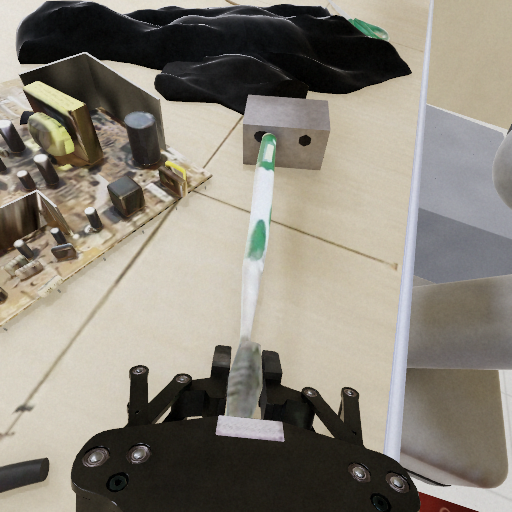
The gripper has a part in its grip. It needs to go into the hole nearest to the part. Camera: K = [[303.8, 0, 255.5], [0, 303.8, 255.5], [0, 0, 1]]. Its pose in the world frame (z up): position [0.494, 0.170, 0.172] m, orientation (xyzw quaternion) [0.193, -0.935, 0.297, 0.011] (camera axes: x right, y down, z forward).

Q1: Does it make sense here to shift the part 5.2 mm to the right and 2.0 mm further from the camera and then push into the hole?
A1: Not yet. That move goes the wrong way. Shift the part 5.2 mm to the left and 2.0 mm further from the camera. Then guide it straight in.
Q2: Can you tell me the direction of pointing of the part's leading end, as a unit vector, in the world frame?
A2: [0.26, -0.96, 0.02]
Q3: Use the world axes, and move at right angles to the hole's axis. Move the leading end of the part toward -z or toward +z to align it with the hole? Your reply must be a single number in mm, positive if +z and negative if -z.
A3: -2.4
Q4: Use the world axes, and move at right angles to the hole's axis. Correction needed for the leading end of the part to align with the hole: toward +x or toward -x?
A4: +x
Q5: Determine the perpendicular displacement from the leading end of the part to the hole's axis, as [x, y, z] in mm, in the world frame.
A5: [4.8, 1.4, -2.4]
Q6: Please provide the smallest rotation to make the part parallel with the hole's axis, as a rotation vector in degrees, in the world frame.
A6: [1, 0, 1]
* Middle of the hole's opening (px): [262, 137]
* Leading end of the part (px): [269, 138]
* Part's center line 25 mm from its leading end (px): [266, 159]
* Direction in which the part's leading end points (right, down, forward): [0.10, -0.83, 0.55]
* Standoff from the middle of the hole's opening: 3.0 mm
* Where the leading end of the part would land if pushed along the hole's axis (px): [269, 135]
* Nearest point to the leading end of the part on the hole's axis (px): [262, 139]
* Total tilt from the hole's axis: 1.5°
